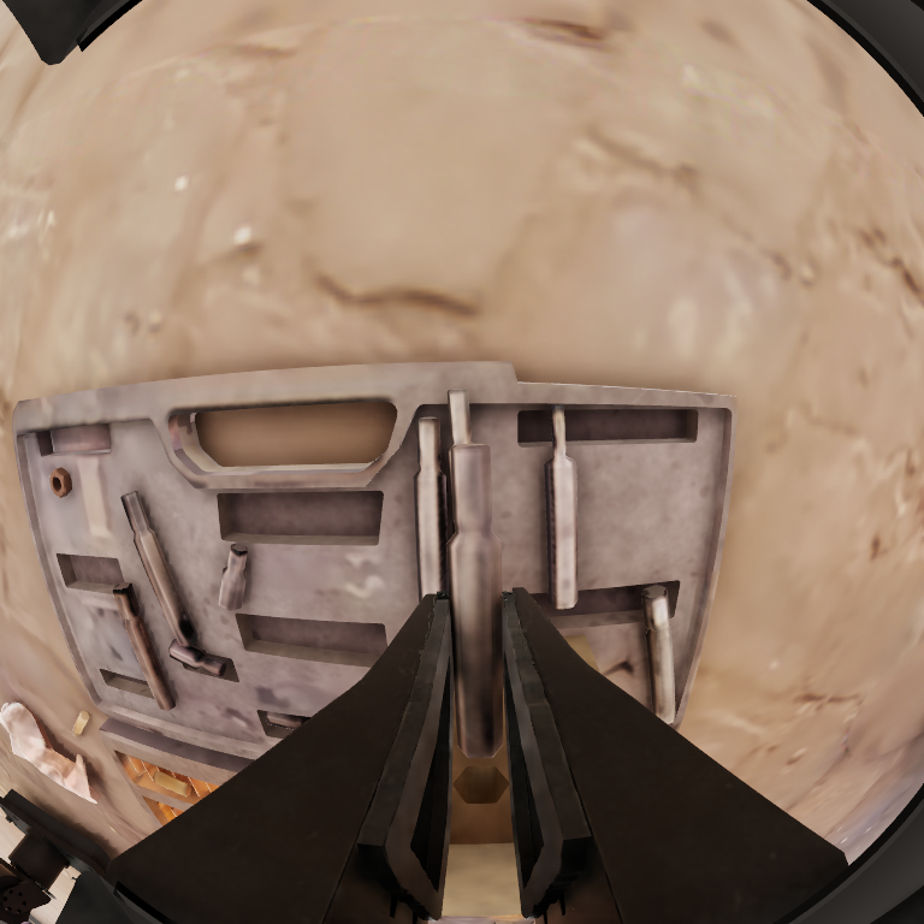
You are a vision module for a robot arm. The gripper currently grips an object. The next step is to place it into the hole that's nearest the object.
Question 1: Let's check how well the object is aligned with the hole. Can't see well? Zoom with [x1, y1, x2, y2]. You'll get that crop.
[350, 620, 590, 860]
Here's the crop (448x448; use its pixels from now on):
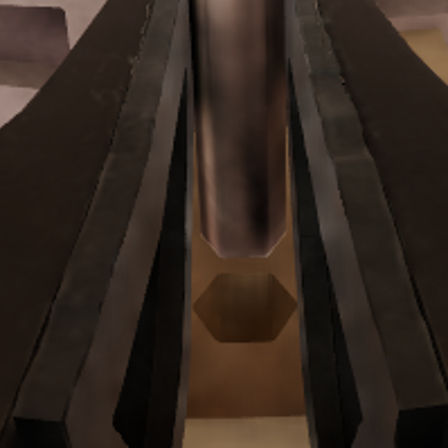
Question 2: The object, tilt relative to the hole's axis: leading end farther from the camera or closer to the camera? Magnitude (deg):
6 degrees closer
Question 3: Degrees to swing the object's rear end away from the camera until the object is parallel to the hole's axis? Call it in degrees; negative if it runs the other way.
-6
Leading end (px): x=243, y=237
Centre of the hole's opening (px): x=245, y=306
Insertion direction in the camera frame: [0.04, 0.98, 0.20]
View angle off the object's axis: 48 degrees
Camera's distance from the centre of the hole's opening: 13.2 cm
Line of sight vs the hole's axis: 37 degrees
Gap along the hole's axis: 16.3 mm
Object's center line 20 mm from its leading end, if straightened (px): x=240, y=130
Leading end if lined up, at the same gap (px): x=243, y=236
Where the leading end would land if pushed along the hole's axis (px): x=245, y=307
